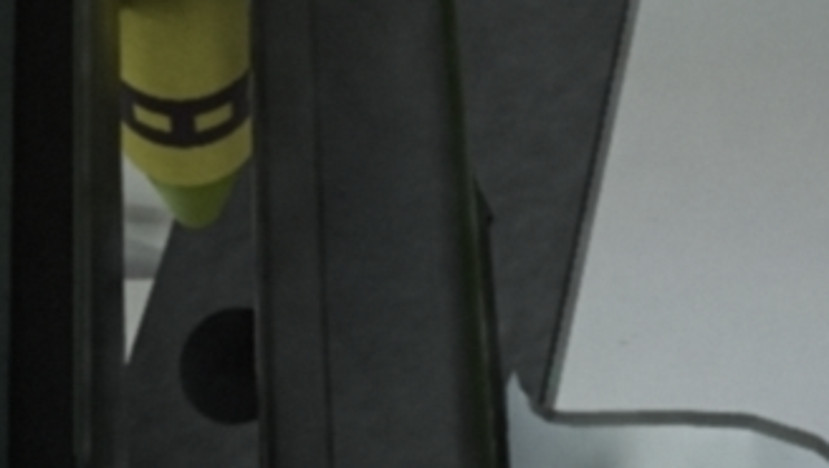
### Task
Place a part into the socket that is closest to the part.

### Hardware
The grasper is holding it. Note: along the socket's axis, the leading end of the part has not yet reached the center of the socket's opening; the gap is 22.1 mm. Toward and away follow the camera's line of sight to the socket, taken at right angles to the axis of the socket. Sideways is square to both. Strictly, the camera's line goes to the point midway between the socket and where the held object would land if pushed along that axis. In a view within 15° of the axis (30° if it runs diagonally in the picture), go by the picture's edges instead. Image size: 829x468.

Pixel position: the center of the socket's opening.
(236, 364)
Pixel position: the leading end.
(196, 205)
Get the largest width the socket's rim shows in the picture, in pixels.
120
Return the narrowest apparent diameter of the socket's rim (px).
112
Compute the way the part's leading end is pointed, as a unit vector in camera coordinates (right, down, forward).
[-0.06, 0.53, 0.85]
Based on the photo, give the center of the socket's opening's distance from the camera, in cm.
13.3 cm
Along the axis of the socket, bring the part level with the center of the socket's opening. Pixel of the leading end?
(240, 313)
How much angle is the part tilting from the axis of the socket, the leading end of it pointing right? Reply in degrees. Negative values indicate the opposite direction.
-6
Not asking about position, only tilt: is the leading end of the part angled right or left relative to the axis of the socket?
left
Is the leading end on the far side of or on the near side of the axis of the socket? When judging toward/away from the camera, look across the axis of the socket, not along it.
far side
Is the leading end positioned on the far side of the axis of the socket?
yes
